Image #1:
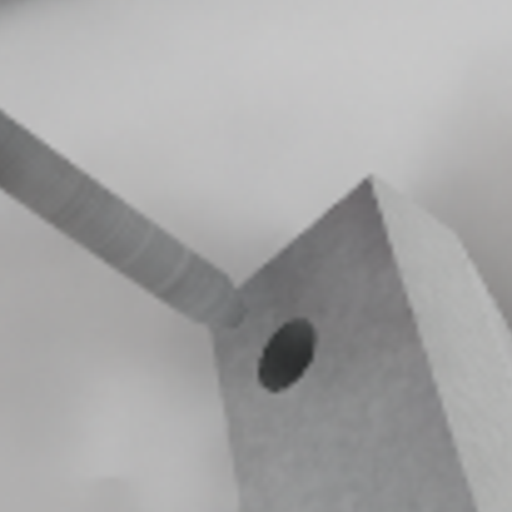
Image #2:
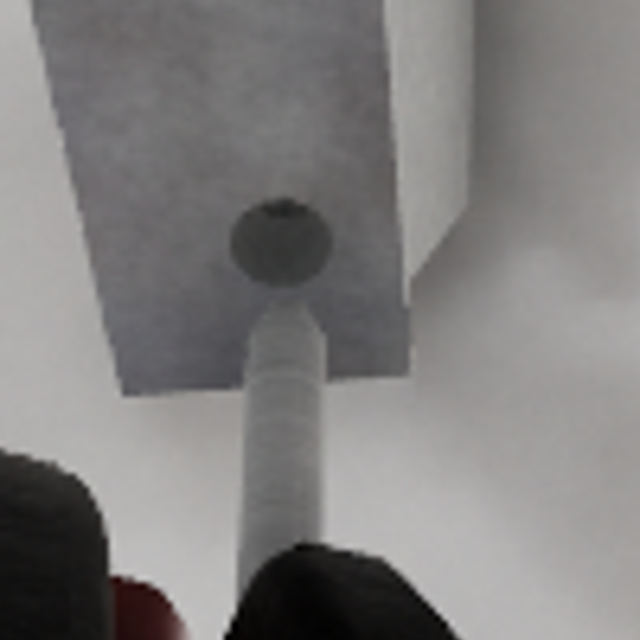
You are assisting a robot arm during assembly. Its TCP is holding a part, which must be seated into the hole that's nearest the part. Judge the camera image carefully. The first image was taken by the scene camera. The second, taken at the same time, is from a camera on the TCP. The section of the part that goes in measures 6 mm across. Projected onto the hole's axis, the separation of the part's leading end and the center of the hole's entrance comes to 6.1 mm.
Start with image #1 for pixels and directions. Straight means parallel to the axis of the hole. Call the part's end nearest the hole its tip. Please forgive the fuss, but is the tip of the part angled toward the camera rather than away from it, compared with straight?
Yes
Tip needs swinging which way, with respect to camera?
Away from the camera.
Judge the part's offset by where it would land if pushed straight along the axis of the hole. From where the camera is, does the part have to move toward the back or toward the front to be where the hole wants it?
front
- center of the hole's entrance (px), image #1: (286, 355)
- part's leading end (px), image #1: (238, 318)
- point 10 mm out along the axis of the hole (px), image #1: (215, 313)
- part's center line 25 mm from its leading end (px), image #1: (47, 183)
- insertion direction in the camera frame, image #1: [0.65, 0.52, 0.56]
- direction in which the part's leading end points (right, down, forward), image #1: [0.66, 0.57, 0.49]
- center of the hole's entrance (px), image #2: (281, 244)
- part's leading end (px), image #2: (287, 309)
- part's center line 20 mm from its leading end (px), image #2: (282, 497)
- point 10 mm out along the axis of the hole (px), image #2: (278, 319)
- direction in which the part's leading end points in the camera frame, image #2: [0.02, -0.77, 0.64]
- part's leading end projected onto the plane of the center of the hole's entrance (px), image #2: (288, 265)
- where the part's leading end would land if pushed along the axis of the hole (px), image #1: (281, 343)
